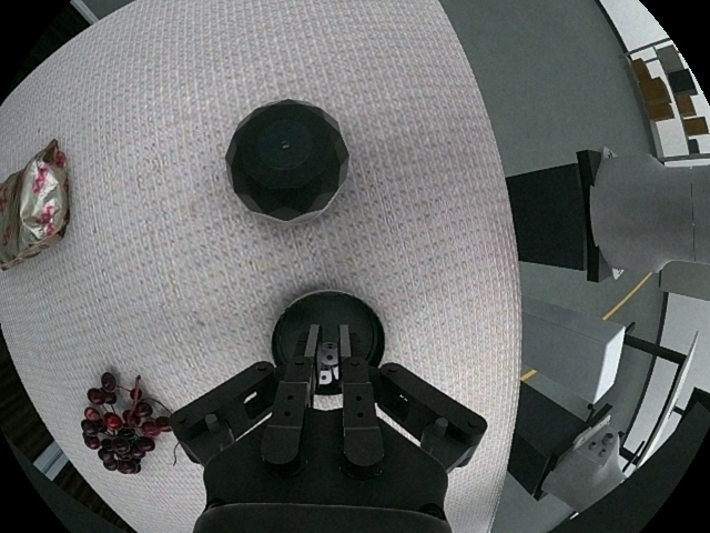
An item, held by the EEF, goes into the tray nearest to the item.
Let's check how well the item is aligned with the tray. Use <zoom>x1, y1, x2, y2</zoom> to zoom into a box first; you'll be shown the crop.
<zoom>220, 240, 430, 450</zoom>
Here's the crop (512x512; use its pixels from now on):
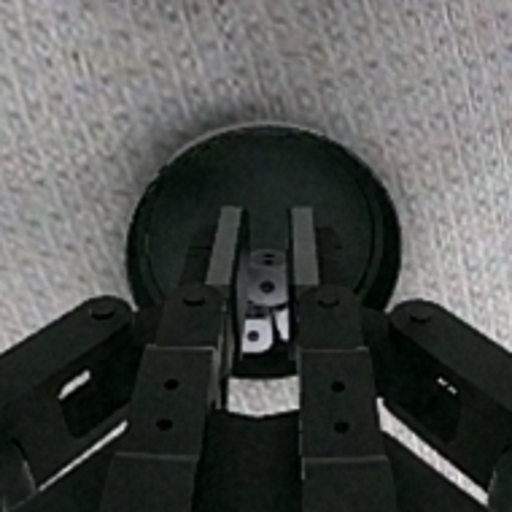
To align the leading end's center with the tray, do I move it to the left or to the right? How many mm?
left, 0.1 mm
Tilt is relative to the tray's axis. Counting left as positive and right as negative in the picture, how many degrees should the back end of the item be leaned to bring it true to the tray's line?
-9°
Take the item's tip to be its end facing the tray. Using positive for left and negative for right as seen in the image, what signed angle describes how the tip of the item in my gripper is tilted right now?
-9°
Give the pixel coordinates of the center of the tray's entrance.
[267, 264]
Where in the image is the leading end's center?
[268, 267]
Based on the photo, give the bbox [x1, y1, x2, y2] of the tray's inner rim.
[129, 130, 399, 378]
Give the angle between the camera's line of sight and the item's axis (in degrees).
27°
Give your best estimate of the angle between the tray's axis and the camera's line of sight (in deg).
25°
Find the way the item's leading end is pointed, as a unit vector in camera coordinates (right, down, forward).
[-0.05, -0.17, 0.98]
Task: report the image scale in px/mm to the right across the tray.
3.5
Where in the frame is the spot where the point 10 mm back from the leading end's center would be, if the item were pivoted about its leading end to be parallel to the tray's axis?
[272, 282]
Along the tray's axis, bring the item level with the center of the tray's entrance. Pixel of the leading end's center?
[268, 265]
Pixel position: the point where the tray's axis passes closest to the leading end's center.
[267, 266]
